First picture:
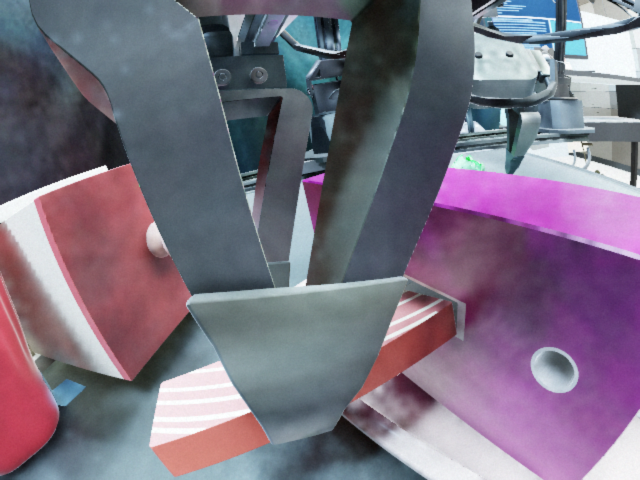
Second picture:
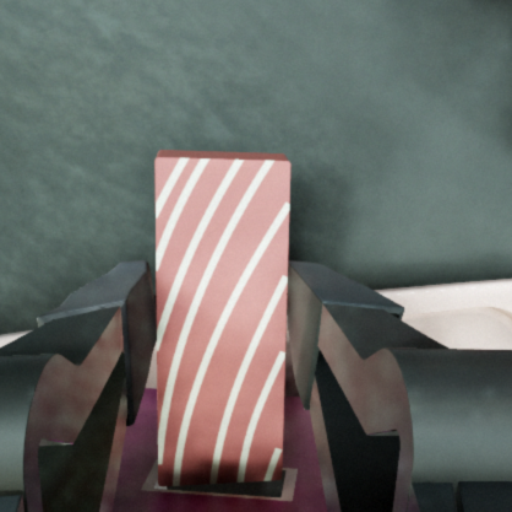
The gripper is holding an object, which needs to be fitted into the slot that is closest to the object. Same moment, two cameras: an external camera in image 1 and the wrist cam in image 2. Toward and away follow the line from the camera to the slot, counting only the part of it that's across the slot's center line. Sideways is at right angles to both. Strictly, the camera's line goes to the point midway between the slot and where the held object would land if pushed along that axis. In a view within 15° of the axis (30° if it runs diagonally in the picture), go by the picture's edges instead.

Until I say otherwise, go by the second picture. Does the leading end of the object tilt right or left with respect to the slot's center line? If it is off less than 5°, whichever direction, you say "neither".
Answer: neither

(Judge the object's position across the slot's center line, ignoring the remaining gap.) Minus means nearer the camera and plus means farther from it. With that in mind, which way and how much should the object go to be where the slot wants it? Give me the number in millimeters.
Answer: -2.5 mm

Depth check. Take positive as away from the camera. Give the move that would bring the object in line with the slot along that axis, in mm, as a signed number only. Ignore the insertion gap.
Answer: -2.5

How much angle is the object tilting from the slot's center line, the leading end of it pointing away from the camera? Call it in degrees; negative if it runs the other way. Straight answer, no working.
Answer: 1

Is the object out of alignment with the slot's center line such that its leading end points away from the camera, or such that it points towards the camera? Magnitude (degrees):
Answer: 1° away

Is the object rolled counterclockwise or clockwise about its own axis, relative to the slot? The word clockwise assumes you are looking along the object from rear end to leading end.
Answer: Counterclockwise

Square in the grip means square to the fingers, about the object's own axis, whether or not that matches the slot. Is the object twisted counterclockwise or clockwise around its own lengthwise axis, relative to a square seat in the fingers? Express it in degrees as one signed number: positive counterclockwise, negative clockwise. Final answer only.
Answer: 1
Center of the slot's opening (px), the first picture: (418, 298)
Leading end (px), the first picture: (420, 306)
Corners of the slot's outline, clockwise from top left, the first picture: (385, 267), (457, 302), (456, 334), (389, 295)
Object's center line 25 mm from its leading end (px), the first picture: (344, 349)
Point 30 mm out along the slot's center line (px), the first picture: (325, 351)
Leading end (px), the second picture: (220, 472)
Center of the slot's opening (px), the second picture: (221, 479)
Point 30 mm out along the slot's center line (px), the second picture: (219, 351)
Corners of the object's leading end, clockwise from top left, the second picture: (160, 462), (277, 457), (282, 482), (158, 487)
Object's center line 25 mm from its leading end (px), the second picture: (221, 368)
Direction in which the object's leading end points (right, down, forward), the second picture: [-0.03, 0.98, 0.18]
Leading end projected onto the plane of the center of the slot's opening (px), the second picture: (220, 472)
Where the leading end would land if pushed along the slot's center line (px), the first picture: (421, 306)
